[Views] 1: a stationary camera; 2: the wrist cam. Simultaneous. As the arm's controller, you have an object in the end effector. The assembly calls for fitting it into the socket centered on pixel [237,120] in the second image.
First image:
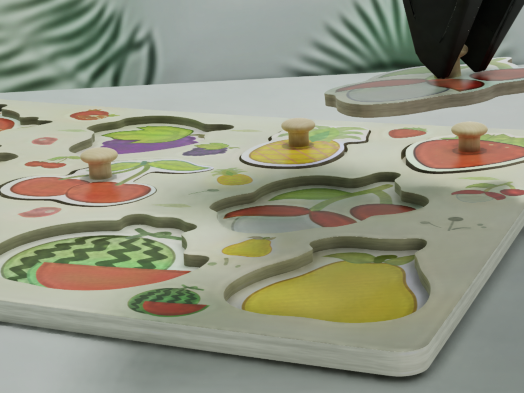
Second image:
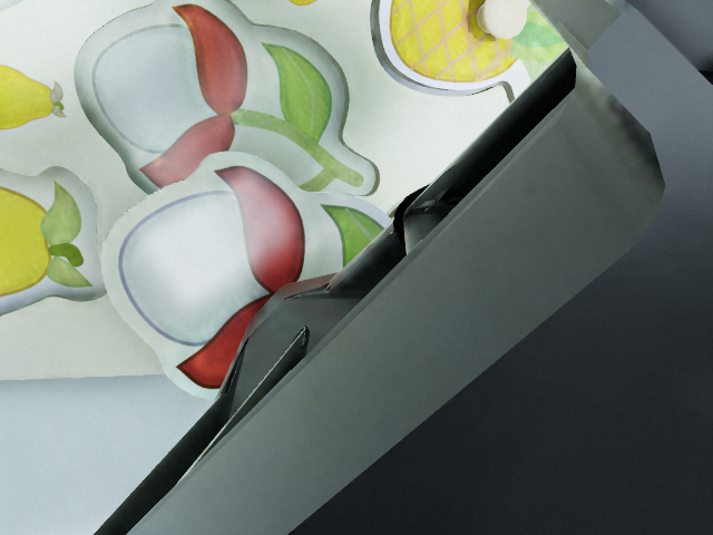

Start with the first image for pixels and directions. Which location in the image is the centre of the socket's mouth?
[316, 201]
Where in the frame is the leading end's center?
[436, 91]
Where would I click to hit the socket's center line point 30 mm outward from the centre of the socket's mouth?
[315, 108]
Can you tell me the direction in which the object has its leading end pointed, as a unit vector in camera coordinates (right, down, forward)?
[0.11, 0.96, 0.25]
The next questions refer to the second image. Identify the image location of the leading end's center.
[286, 299]
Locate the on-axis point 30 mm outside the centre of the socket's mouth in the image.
[268, 118]
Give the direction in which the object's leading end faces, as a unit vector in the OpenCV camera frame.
[-0.36, -0.09, 0.93]
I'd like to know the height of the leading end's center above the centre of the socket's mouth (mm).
36.4
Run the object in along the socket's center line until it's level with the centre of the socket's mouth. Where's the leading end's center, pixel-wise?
[247, 270]
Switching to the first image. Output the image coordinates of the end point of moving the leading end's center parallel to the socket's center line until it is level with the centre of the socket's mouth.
[435, 207]
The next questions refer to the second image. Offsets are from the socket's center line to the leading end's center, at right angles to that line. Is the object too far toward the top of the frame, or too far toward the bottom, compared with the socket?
Too far toward the bottom
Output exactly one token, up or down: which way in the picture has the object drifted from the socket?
down
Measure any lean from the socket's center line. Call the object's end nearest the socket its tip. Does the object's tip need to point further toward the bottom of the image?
No
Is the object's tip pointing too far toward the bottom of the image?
Yes
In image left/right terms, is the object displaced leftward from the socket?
No
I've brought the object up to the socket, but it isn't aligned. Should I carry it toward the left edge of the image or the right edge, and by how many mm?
The left edge, 1.5 mm
